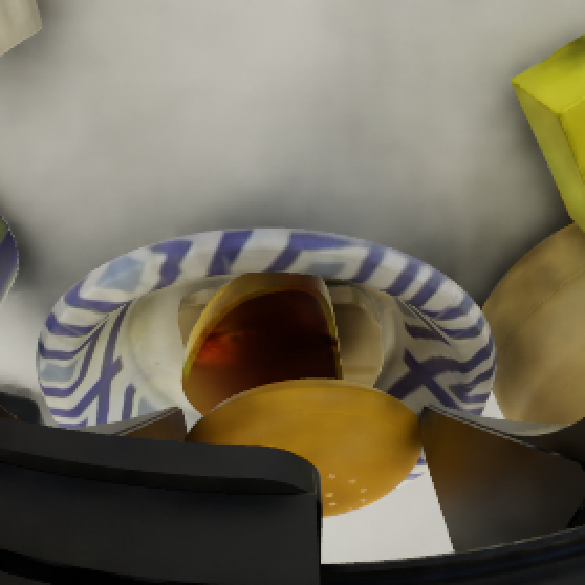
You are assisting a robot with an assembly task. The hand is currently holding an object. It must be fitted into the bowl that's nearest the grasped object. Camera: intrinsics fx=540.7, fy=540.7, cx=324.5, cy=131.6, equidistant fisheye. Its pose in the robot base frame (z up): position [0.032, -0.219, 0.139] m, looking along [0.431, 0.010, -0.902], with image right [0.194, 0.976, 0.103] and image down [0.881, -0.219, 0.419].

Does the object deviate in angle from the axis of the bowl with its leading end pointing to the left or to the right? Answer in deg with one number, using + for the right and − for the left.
-1
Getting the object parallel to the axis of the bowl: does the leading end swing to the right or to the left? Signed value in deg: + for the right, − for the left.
+1
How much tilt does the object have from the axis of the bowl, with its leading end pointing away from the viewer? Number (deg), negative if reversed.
-1
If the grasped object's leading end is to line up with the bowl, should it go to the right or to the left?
left
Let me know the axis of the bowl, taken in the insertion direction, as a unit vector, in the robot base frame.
[0.00, 0.00, -1.00]
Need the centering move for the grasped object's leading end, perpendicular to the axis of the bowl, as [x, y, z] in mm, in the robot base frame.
[-1.3, -9.9, 0.0]
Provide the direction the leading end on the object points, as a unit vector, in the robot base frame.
[-0.02, -0.01, -1.00]
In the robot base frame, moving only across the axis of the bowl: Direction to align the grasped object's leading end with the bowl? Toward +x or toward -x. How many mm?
1 mm -x
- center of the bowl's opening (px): (267, 424)
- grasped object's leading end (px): (300, 441)
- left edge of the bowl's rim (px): (72, 419)
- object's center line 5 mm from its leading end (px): (302, 454)
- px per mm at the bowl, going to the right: 3.1
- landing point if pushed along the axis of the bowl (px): (298, 421)
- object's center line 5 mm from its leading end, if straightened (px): (301, 454)
